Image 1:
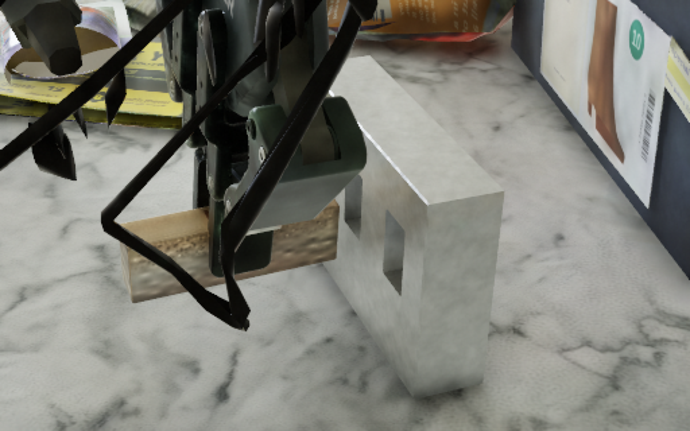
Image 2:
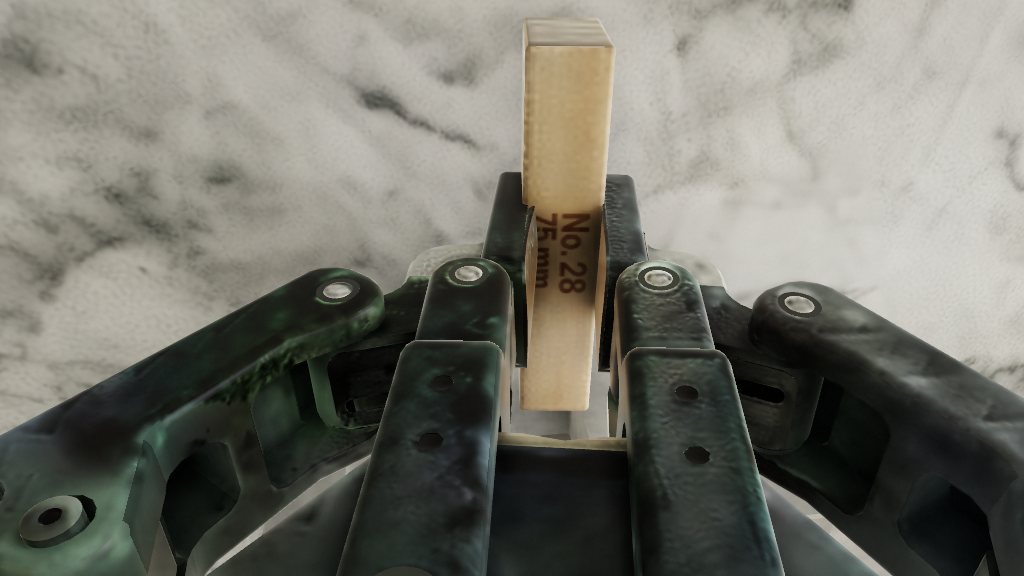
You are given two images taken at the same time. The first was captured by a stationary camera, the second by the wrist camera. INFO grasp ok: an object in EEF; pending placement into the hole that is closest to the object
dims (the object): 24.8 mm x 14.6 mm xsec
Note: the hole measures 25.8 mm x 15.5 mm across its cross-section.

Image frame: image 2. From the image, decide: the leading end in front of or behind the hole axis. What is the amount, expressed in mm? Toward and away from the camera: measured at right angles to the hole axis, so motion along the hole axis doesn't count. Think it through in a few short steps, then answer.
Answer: Image 2: leading end at (550,376), hole at (550,426)
Image 1: leading end at (331,221), hole at (353,200)
Let g be the gap along the axis, d the offset away from image 2's camera, and s the offset to the right in image 2
s ≈ -0.5 mm
In image 2 it looks 11.1 mm out along the axis: 0.74 g + 0.67 d = 11.1
In image 1 it looks 6.1 mm across the axis (down is positive): 0.7 d - 0.71 s = 6.1
Solving: g = 7.6 mm, d = 8.2 mm
Answer: Behind, 8.2 mm

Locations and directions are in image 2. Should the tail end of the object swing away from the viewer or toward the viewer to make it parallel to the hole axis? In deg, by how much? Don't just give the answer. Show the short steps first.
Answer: If it were straight, the object would be seen about 52° from end-on
It's seen about 53° from end-on
Its tail end leans 53 - 52 = 1° away from the viewer, so its leading end points toward the viewer
Answer: Toward, 1 deg

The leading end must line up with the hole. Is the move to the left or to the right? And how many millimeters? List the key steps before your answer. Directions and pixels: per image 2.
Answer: Leading end at (550,376), hole at (550,426)
Gap along the axis ≈ 7.5 mm
Pushed straight in, it lands at (549,402)
Its miss has a component of 2.2 px to the left
Scale that way ≈ 4.45 px/mm
Offset = 2.2 / 4.45 = 0.5 mm
Answer: Right, 0.5 mm

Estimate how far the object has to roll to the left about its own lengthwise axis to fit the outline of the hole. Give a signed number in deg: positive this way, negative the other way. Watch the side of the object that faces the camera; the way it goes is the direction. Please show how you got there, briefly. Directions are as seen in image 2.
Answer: Across its leading end, its midline runs from (518,376) to (583,376)
Matched to the hole, that would run from (518,379) to (582,374)
So it's rolled about 8° to the left
Answer: -8

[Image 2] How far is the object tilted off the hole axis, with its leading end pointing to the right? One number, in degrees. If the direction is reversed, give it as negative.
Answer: 1

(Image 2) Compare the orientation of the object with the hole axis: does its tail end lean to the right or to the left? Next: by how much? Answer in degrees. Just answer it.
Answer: Left, 1 deg

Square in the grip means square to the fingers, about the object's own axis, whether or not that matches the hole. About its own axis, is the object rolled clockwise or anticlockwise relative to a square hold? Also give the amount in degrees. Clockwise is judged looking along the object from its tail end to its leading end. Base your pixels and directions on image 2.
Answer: Anticlockwise, 4 deg
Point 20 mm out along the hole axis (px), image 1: (300,209)
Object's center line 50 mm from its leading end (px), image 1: (196,249)
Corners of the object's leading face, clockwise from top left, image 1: (325,181), (340,206), (337,260), (322,235)
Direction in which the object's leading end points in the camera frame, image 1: [0.93, -0.19, 0.32]
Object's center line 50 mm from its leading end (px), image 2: (560,165)
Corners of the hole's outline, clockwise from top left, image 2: (507,391), (572,386), (598,466), (524,472)
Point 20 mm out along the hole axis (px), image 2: (554,353)
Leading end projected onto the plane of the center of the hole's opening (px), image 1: (351,217)

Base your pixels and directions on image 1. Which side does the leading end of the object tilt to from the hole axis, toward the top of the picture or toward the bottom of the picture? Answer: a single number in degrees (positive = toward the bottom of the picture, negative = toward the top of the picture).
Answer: -1

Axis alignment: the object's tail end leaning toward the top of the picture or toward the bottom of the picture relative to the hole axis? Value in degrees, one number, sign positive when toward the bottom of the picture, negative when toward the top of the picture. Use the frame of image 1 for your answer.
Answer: 1
